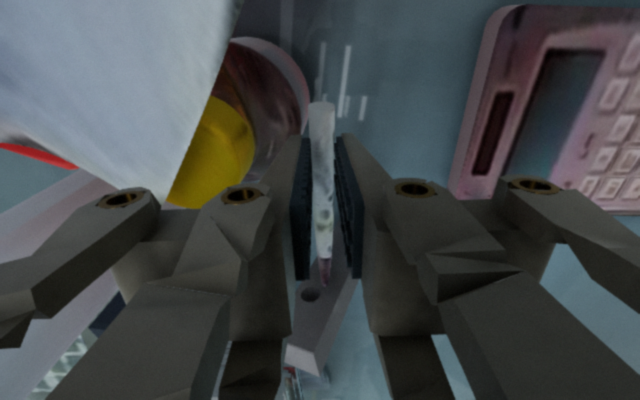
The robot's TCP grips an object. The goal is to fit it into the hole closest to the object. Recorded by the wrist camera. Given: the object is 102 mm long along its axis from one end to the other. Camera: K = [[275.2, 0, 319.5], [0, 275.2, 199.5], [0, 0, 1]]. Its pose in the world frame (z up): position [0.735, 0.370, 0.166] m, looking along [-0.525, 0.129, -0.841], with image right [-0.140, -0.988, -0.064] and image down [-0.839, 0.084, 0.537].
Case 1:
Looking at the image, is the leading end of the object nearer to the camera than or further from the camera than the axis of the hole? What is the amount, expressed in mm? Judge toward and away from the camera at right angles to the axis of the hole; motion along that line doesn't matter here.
further, 2 mm

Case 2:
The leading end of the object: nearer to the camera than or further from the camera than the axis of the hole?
further

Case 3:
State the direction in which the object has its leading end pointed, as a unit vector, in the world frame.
[-0.99, 0.12, -0.12]

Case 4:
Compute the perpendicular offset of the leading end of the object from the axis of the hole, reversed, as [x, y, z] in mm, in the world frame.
[0.0, 8.5, 3.7]

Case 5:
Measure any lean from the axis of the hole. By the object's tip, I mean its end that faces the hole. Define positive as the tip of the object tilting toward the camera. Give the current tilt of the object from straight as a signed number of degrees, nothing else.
-8.2

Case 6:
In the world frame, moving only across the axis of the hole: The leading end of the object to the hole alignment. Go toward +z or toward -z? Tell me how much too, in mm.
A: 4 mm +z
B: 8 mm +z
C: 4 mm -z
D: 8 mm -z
A

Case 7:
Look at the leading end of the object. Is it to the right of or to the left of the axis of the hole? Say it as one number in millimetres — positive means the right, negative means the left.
+9

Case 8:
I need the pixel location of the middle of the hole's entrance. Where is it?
x=310, y=294

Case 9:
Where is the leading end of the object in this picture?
x=325, y=284

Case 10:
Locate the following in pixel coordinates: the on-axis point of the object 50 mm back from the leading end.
x=323, y=219

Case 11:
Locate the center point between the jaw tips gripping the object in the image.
x=322, y=163

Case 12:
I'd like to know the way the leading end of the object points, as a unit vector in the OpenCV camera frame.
[0.02, 0.78, 0.63]

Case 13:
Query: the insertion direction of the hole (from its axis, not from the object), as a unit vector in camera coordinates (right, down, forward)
[0.14, 0.84, 0.53]

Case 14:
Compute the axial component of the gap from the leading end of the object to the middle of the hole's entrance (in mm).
4 mm

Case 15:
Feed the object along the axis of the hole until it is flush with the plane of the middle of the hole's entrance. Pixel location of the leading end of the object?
x=325, y=288

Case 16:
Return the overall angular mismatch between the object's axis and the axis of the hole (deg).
9.8 degrees
